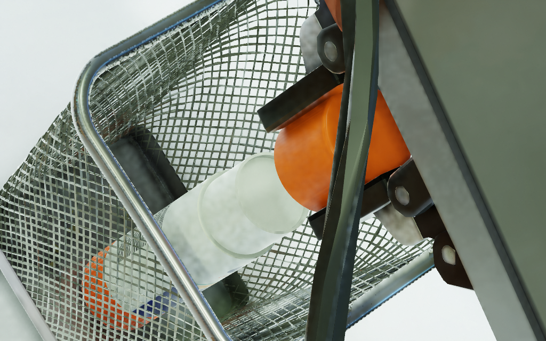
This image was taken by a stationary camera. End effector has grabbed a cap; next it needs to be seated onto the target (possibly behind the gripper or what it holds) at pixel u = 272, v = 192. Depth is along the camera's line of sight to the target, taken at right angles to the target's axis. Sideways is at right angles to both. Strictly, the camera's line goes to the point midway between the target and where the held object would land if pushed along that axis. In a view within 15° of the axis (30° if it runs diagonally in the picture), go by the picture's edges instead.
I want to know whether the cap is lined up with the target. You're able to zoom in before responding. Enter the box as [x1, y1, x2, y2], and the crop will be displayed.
[170, 70, 410, 310]
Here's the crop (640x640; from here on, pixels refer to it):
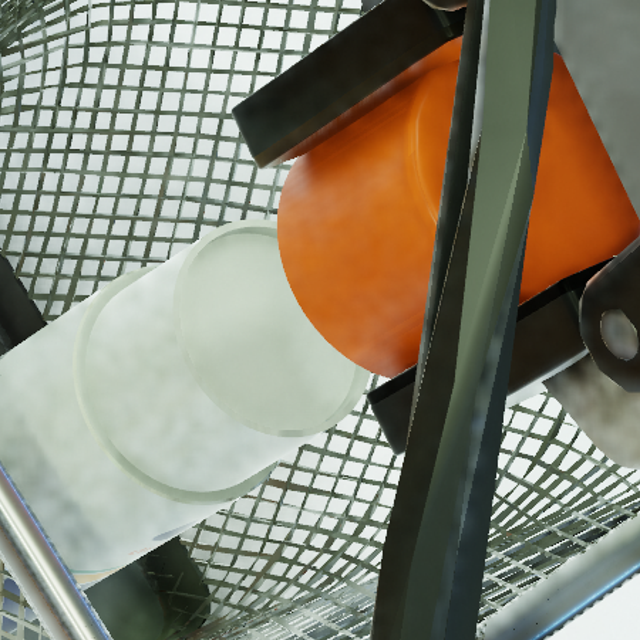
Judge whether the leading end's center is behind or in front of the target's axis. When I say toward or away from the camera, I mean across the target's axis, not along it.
in front
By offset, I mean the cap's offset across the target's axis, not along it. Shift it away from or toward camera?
Away
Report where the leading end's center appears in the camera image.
(396, 251)
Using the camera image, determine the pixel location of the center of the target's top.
(274, 327)
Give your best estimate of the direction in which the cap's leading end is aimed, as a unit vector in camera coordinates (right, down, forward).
[-0.49, 0.32, 0.81]
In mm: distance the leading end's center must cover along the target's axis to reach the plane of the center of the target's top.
31.5 mm
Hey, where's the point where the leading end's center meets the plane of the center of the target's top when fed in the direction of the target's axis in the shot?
(241, 349)
